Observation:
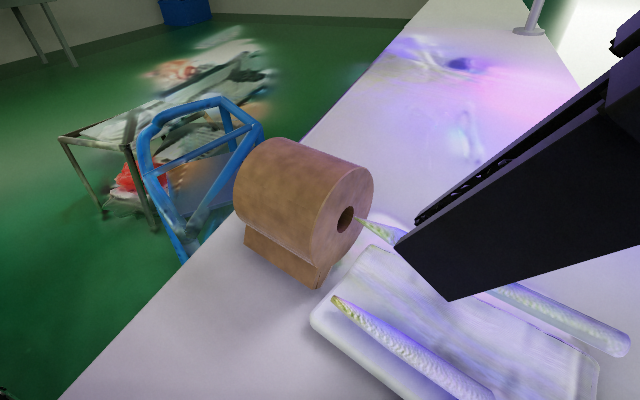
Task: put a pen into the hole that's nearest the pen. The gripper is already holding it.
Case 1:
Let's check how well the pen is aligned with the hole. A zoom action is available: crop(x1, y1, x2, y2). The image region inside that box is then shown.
crop(320, 170, 420, 270)
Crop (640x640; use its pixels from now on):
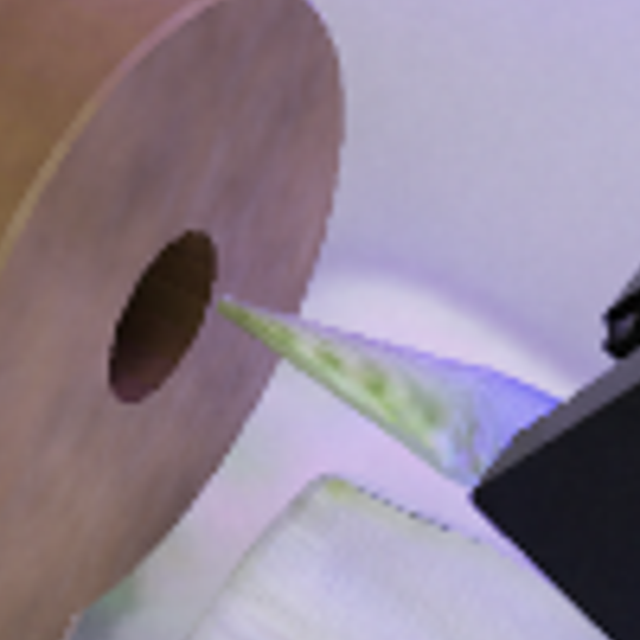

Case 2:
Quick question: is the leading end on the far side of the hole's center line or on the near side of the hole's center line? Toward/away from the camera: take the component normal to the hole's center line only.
far side

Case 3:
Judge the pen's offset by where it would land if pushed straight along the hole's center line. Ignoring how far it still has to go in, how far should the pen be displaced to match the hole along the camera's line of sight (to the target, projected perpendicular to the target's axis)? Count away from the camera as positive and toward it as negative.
-5.8 mm

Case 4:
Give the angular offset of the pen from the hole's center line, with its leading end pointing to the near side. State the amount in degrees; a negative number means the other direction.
2

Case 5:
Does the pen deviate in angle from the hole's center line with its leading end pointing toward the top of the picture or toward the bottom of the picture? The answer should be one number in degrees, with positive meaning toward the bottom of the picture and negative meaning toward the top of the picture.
0
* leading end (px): (220, 303)
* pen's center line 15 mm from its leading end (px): (405, 392)
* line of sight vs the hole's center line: 66°
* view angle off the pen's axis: 69°
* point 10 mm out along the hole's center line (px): (285, 377)
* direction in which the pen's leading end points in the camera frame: [-0.79, -0.38, 0.47]
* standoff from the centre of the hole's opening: 1.0 mm
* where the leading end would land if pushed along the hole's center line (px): (209, 298)
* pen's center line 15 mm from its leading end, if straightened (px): (403, 391)
